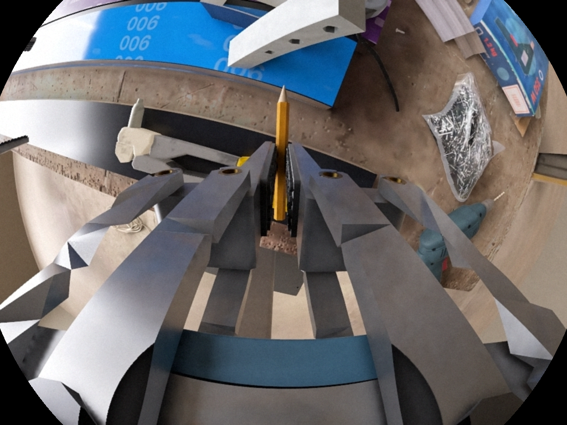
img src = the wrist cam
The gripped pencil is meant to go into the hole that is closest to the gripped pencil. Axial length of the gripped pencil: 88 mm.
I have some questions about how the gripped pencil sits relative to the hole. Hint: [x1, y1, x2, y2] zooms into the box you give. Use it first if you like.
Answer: [220, 0, 360, 140]
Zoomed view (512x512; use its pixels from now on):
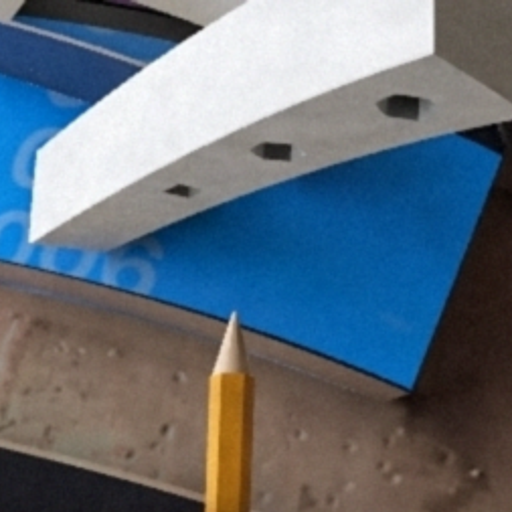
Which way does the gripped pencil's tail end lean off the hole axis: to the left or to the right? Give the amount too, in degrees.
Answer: 1° right
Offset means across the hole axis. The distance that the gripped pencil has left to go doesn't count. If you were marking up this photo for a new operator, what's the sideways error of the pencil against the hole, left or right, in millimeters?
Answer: Left, 5.8 mm
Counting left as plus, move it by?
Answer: -5.8 mm
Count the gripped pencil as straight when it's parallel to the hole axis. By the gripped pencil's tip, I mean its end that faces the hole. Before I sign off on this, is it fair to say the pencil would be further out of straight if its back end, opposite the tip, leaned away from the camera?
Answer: No
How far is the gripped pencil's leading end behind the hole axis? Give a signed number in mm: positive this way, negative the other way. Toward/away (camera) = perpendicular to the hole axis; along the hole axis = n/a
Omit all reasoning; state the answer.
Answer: -9.6
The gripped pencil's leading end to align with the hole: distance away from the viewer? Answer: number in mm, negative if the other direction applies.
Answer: 9.6
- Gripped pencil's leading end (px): (235, 311)
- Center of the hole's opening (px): (277, 151)
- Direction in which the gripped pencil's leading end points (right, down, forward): [0.03, -0.95, -0.32]
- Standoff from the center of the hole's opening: 35.7 mm
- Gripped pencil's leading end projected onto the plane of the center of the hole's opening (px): (246, 130)
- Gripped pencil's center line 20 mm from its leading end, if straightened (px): (228, 422)
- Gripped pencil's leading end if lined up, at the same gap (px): (267, 323)
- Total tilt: 5°
